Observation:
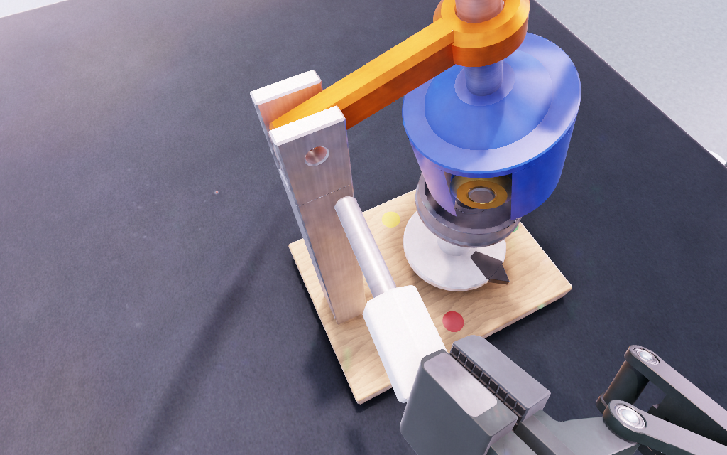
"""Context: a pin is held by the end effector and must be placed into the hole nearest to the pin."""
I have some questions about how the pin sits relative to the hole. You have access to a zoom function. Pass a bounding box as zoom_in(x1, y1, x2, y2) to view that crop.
zoom_in(220, 120, 430, 330)
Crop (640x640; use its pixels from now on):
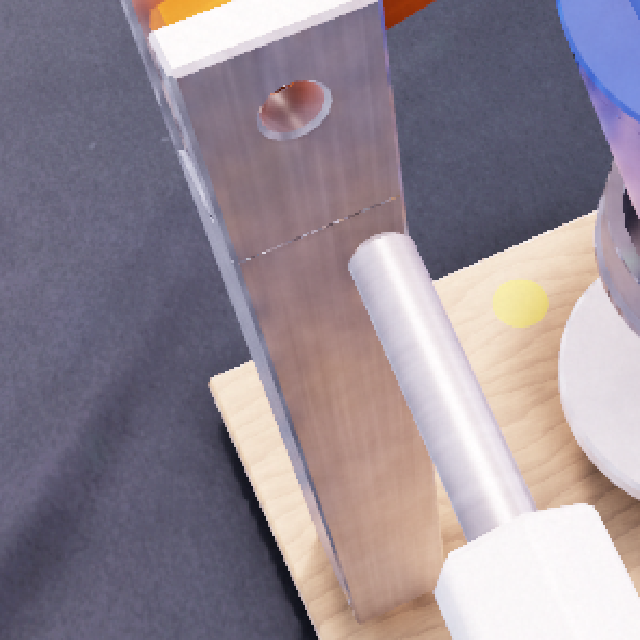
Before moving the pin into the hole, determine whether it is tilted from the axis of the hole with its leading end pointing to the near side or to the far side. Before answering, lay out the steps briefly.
If it were straight, the pin would be seen about 58° from end-on
It's seen about 62° from end-on
Its rear end leans 62 - 58 = 4° to the far side, so its leading end points to the near side
Answer: near side
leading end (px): [377, 247]
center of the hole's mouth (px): [294, 109]
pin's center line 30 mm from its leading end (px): [520, 565]
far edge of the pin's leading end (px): [385, 261]
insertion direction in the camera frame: [-0.43, -0.78, 0.46]
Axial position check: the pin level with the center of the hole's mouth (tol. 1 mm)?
no
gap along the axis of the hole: 17.6 mm
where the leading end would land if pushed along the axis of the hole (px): [300, 105]
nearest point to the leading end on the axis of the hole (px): [370, 251]
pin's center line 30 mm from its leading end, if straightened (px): [540, 548]
